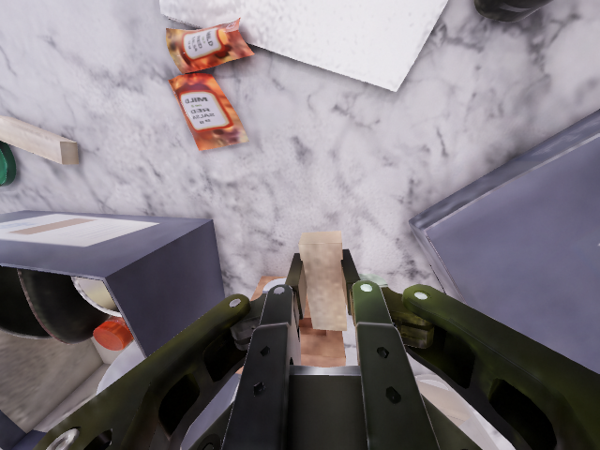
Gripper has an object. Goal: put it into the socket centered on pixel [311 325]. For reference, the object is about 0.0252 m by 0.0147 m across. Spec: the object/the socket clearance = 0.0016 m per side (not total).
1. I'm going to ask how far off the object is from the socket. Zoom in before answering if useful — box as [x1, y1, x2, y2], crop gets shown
[200, 170, 450, 420]
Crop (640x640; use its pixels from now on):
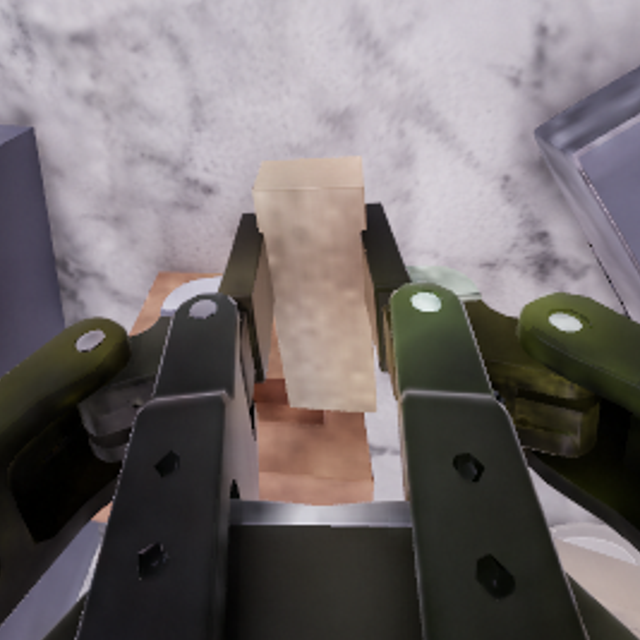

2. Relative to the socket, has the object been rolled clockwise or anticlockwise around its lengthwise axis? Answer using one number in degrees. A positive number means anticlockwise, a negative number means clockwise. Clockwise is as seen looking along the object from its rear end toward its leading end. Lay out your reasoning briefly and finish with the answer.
Across its leading end, its midline runs from (292, 385) to (376, 390)
Matched to the socket, that would run from (291, 389) to (375, 387)
So it's rolled about 5° clockwise
Answer: -5

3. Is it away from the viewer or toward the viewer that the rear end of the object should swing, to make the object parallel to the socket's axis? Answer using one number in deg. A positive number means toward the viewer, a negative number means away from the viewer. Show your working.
If it were straight, the object would be seen about 42° from end-on
It's seen about 37° from end-on
Its rear end leans 42 - 37 = 5° toward the viewer, so its leading end points away from the viewer
Answer: -5

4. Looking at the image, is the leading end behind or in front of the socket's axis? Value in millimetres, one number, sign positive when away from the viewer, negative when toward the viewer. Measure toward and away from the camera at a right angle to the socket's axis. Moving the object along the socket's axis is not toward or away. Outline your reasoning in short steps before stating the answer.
Leading end at (333, 388), socket at (284, 399)
Gap along the axis ≈ 22.7 mm
Pushed straight in, it lands at (331, 441)
Its miss has a component of 38.7 px toward the viewer
Scale that way ≈ 2.69 px/mm
Offset = 38.7 / 2.69 = 14.4 mm
Answer: -14.4

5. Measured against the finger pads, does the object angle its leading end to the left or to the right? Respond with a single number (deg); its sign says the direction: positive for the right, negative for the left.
0

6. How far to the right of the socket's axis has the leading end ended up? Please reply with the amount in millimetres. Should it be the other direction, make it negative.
15.7

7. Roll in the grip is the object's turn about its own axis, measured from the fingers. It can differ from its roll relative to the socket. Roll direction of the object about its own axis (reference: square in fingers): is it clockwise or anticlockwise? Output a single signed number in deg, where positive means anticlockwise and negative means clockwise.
-5

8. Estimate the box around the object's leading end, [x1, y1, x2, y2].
[289, 365, 377, 414]

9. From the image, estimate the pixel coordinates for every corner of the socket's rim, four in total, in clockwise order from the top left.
(247, 376), (324, 380), (326, 424), (242, 419)

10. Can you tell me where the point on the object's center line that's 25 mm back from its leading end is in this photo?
(326, 327)

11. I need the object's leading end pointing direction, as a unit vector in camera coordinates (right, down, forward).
[0.15, 0.90, 0.41]

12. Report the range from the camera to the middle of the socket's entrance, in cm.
18.6 cm
